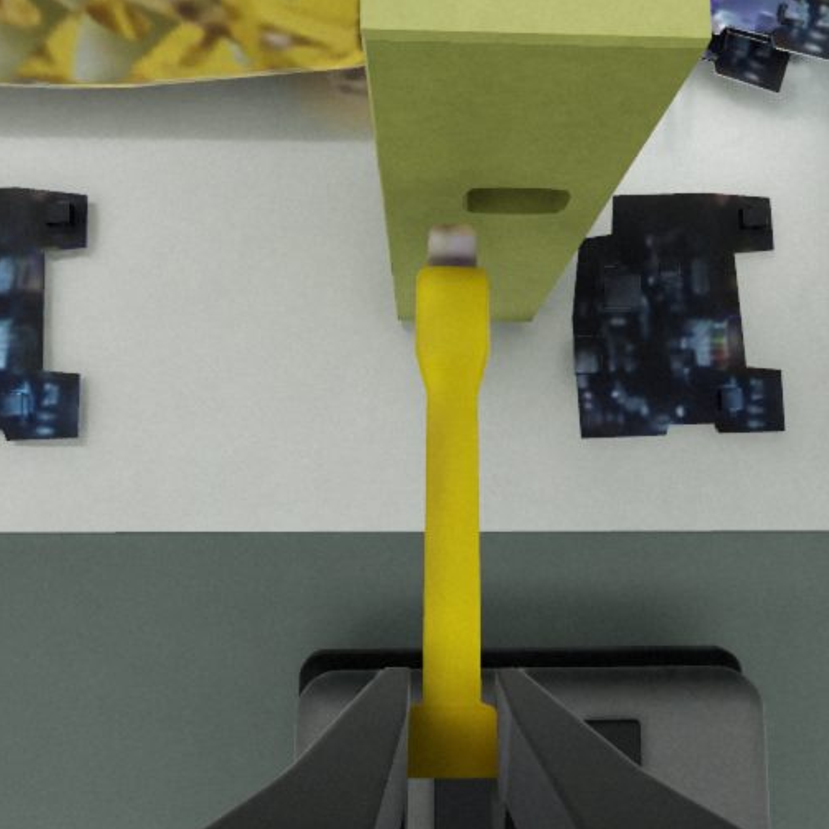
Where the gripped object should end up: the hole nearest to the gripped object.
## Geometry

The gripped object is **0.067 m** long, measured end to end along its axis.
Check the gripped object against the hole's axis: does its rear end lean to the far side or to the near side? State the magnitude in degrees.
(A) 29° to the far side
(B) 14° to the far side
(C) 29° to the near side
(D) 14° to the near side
D
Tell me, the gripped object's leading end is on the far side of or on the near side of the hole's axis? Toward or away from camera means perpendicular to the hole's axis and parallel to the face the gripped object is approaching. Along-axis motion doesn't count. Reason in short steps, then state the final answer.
Leading end at x=452, y=227, hole at x=515, y=201
Gap along the axis ≈ 6.2 mm
Pushed straight in, it lands at x=452, y=183
Its miss has a component of 18.9 px to the near side
Scale that way ≈ 2.66 px/mm
Offset = 18.9 / 2.66 = 7.1 mm
Final answer: near side
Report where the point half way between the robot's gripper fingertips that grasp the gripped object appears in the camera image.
x=451, y=717
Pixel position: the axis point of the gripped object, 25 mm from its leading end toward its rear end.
x=452, y=402
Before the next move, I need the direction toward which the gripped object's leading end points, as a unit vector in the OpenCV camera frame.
[0.00, -0.94, 0.35]
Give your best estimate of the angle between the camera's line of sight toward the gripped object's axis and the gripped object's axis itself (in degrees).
58
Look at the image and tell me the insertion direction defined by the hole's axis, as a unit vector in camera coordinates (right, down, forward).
[0.00, -0.99, 0.12]
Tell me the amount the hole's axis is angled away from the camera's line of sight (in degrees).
70
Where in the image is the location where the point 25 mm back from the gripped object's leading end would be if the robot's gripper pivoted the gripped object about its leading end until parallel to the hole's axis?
x=452, y=412
